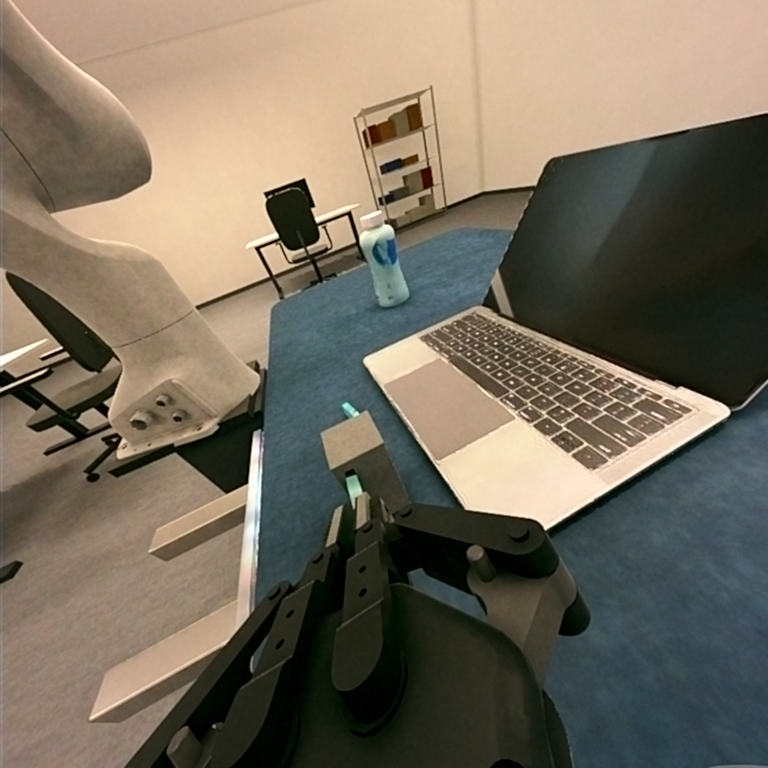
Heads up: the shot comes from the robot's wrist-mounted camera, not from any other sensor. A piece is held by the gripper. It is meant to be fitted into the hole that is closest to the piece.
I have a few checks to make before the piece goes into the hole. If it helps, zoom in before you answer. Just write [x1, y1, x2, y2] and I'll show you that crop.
[330, 440, 430, 540]
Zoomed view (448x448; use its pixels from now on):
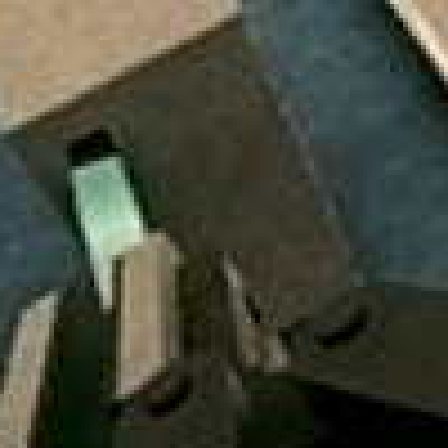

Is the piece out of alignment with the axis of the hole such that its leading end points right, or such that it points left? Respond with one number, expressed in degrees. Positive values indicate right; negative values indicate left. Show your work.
Leading end at (100, 192)
10 mm back along its center line: (116, 245)
If it were straight, that would be at (118, 245)
The difference has a component of 1.4 px left
At about 6.94 px/mm, that's 1.4 / 6.94 = 0.2 mm
Its tail end leans asin(0.2 / 10) = 1° that way, so its leading end points right
Answer: +1

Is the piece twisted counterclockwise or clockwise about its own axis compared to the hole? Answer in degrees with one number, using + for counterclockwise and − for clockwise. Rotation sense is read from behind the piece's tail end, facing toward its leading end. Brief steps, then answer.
Across its leading end, its midline runs from (77, 200) to (123, 184)
Matched to the hole, that would run from (78, 203) to (122, 181)
So it's rolled about 14° clockwise
Answer: -14

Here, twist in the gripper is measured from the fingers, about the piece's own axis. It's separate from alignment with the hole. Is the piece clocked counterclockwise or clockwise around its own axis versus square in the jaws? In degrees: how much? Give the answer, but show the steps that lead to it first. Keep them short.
Across its leading end, its midline runs from (77, 200) to (123, 184)
Square in the fingers, that would run from (79, 205) to (121, 179)
So it's rolled about 21° clockwise
Answer: 21° clockwise

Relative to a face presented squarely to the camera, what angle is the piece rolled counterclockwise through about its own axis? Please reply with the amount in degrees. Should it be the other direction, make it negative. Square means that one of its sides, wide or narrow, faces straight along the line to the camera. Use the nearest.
-4

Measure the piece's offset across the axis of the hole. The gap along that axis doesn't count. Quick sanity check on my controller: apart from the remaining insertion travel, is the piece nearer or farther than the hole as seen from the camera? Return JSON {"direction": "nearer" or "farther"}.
{"direction": "farther"}
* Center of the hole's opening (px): (94, 170)
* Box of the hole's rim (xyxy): [48, 126, 139, 212]
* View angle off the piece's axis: 51°

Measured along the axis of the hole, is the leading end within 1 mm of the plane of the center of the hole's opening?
Yes
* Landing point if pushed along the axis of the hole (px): (99, 188)
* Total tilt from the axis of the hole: 2°
